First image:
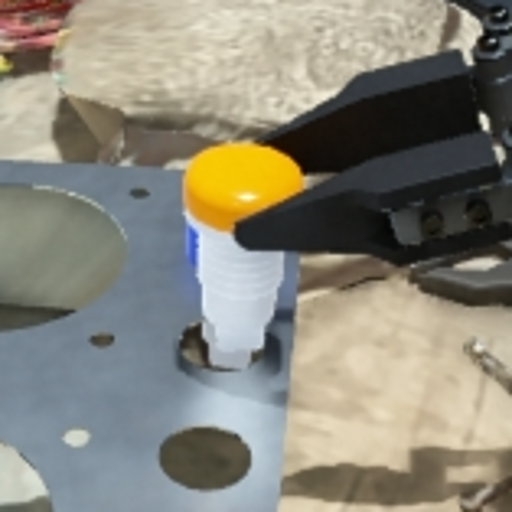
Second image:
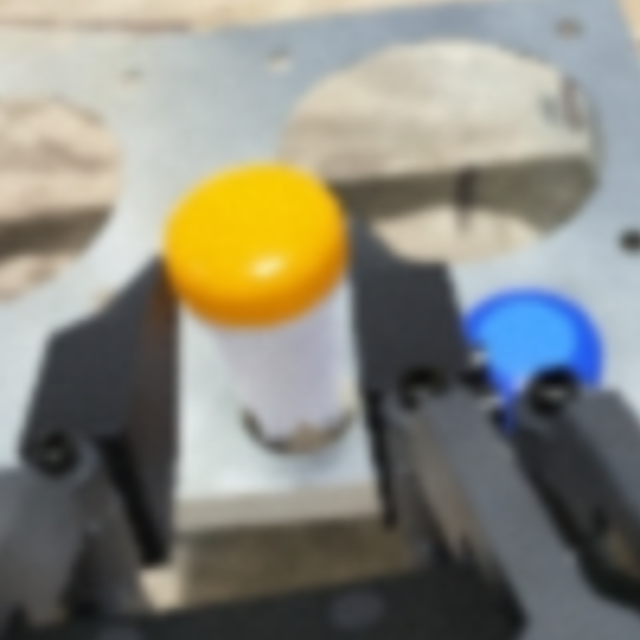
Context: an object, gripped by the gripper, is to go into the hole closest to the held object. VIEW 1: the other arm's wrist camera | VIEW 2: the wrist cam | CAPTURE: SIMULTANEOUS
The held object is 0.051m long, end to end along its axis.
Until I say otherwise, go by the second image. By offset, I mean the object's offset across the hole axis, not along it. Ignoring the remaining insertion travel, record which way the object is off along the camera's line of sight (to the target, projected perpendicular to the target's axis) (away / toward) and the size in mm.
Toward, 3.5 mm
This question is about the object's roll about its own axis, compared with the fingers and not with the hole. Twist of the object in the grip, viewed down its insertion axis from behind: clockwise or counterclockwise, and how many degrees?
Counterclockwise 8°
